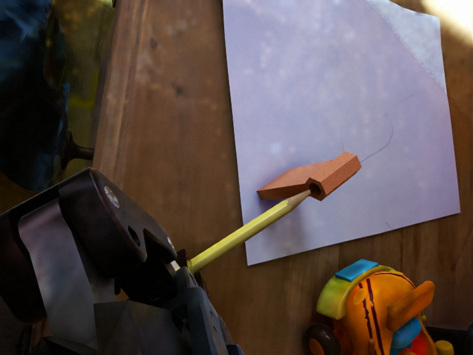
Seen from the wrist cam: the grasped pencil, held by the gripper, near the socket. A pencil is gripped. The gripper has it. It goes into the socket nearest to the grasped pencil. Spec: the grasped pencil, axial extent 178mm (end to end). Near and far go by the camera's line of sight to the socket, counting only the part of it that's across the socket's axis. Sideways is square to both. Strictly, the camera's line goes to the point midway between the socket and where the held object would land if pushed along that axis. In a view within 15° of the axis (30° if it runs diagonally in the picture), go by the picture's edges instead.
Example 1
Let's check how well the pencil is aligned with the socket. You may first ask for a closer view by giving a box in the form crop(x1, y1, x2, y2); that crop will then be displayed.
crop(250, 140, 350, 240)
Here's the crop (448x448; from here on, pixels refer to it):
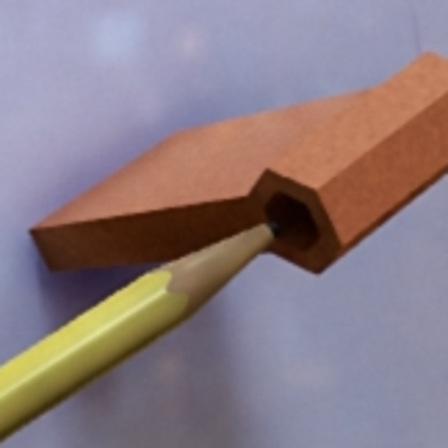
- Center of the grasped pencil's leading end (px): (278, 225)
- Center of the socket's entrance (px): (291, 222)
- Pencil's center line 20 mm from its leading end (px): (144, 312)
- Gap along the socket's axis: 2 mm
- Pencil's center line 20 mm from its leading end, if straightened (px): (168, 308)
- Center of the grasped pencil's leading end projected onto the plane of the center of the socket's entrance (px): (288, 218)
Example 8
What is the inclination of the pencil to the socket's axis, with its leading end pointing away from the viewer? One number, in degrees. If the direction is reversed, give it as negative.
-18
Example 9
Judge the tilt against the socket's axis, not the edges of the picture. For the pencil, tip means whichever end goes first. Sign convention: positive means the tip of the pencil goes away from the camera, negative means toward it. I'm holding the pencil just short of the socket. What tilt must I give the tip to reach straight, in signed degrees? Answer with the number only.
18
